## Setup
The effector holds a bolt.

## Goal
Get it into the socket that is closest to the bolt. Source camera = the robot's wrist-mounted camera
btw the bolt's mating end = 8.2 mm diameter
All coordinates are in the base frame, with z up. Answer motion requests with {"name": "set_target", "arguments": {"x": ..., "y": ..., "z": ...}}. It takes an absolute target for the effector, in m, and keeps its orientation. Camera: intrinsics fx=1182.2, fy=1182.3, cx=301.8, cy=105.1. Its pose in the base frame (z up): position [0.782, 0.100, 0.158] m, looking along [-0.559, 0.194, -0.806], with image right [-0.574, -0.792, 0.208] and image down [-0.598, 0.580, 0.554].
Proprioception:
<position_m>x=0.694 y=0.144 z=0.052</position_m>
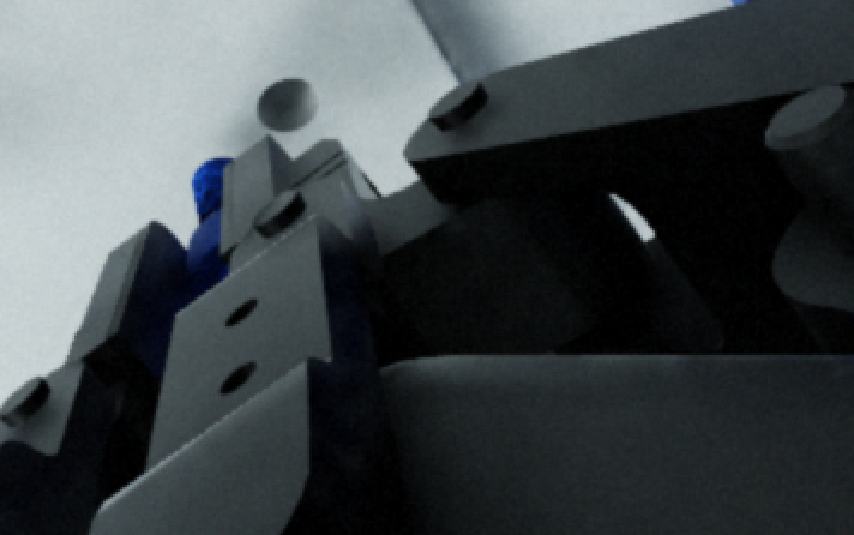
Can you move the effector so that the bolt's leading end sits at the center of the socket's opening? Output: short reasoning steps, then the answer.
Now at x=0.694 y=0.144 z=0.052
Move by x=-0.001 y=-0.013 z=-0.006
x: 0.694 - 0.001 = 0.693
y: 0.144 - 0.013 = 0.131
z: 0.052 - 0.006 = 0.046
Answer: {"name": "set_target", "arguments": {"x": 0.693, "y": 0.131, "z": 0.046}}
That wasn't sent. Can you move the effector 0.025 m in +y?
{"name": "set_target", "arguments": {"x": 0.694, "y": 0.169, "z": 0.052}}
